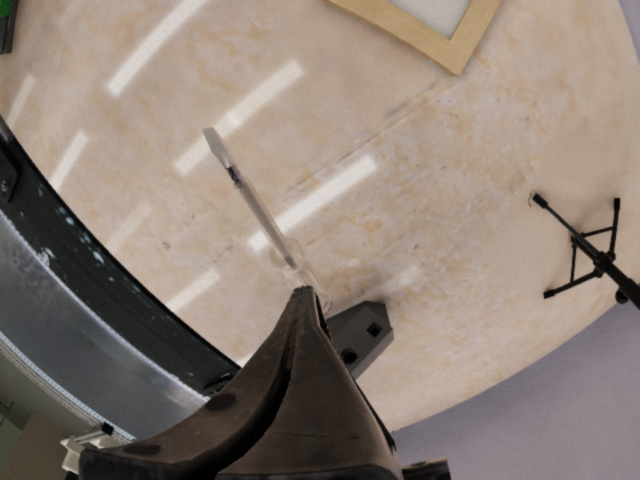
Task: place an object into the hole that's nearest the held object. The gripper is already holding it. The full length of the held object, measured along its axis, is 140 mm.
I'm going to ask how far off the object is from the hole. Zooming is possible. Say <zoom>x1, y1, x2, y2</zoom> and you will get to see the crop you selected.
<zoom>250, 230, 410, 390</zoom>
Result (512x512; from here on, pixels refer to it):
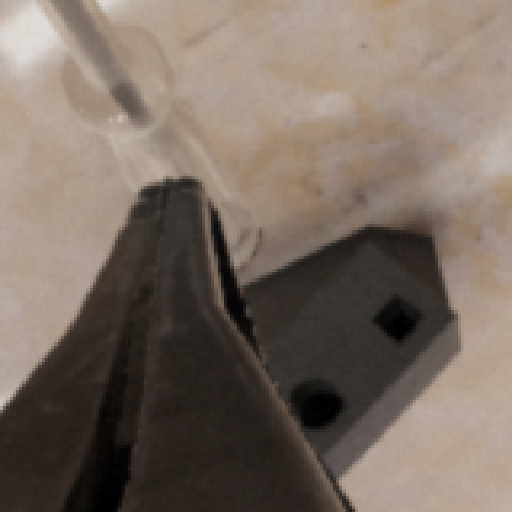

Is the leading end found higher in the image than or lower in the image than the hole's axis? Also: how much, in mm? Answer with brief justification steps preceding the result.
Leading end at (226, 244), hole at (316, 403)
Gap along the axis ≈ 121.2 mm
Pushed straight in, it lands at (322, 392)
Its miss has a component of 10.4 px toward the top of the picture
Scale that way ≈ 3.23 px/mm
Offset = 10.4 / 3.23 = 3.2 mm
Answer: higher, 3.2 mm

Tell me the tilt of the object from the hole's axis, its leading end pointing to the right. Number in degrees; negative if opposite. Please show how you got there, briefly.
Leading end at (226, 244)
50 mm back along its center line: (160, 145)
If it were straight, that would be at (146, 118)
The difference has a component of 14.3 px to the right
At about 6.61 px/mm, that's 14.3 / 6.61 = 2.2 mm
Its tail end leans asin(2.2 / 50) = 3° that way, so its leading end points to the left
Answer: -3

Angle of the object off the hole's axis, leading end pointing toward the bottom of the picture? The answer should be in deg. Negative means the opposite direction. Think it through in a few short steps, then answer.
Leading end at (226, 244)
50 mm back along its center line: (160, 145)
If it were straight, that would be at (146, 118)
The difference has a component of 27.6 px toward the bottom of the picture
At about 6.04 px/mm, that's 27.6 / 6.04 = 4.6 mm
Its tail end leans asin(4.6 / 50) = 5° that way, so its leading end points toward the top of the picture
Answer: -5
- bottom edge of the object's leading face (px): (227, 276)
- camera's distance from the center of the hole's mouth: 30.6 cm
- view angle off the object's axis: 20°
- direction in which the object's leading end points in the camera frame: [0.19, 0.47, 0.86]
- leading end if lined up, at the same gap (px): (216, 261)
